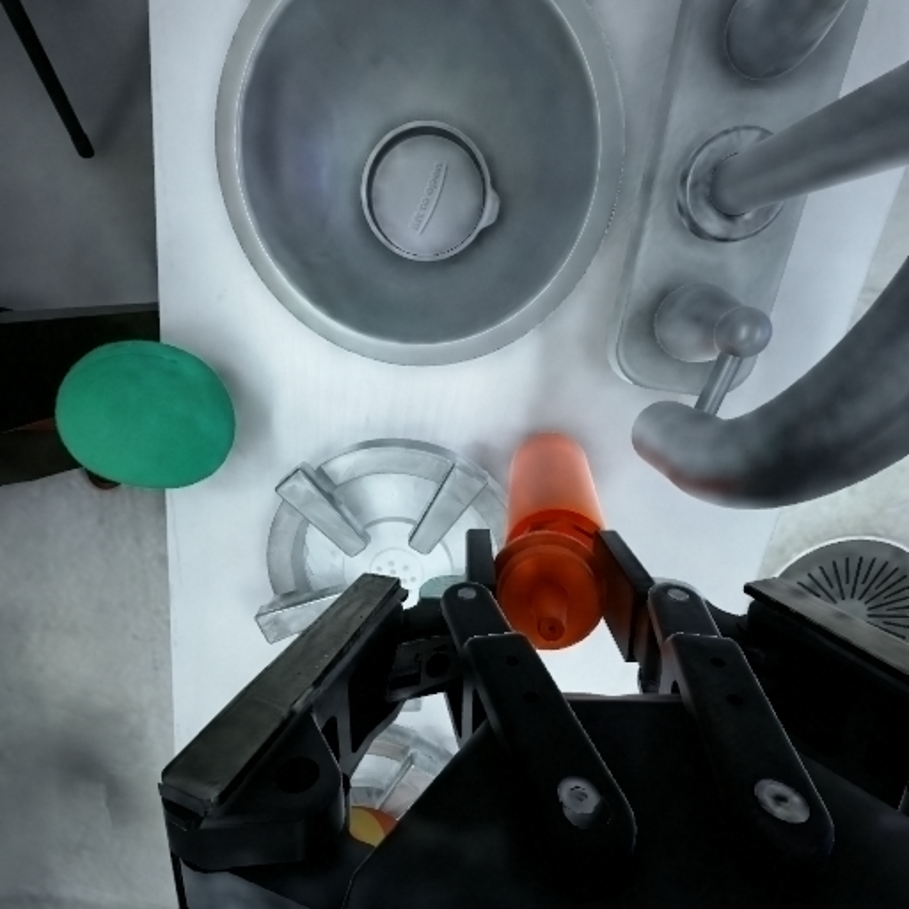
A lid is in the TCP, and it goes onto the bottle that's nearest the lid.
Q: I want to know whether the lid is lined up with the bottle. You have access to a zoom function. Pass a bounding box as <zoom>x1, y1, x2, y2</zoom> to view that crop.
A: <zoom>420, 540, 660, 780</zoom>
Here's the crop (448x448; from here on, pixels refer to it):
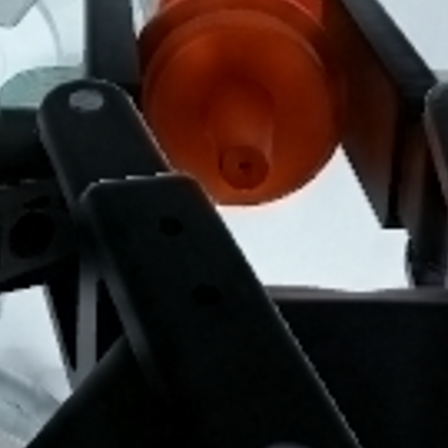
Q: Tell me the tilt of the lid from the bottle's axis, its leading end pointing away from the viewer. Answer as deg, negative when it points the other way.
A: 13
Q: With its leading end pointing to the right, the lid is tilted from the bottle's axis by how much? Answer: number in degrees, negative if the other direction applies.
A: -3
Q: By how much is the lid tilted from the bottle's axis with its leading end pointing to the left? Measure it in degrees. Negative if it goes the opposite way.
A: 3
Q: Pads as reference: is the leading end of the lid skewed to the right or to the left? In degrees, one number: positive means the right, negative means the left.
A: 4
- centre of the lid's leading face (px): (232, 89)
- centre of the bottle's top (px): (255, 41)
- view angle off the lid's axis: 19°
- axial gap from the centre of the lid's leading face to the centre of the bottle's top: 14.5 mm
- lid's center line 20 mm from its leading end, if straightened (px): (246, 166)
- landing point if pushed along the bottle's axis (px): (224, 44)
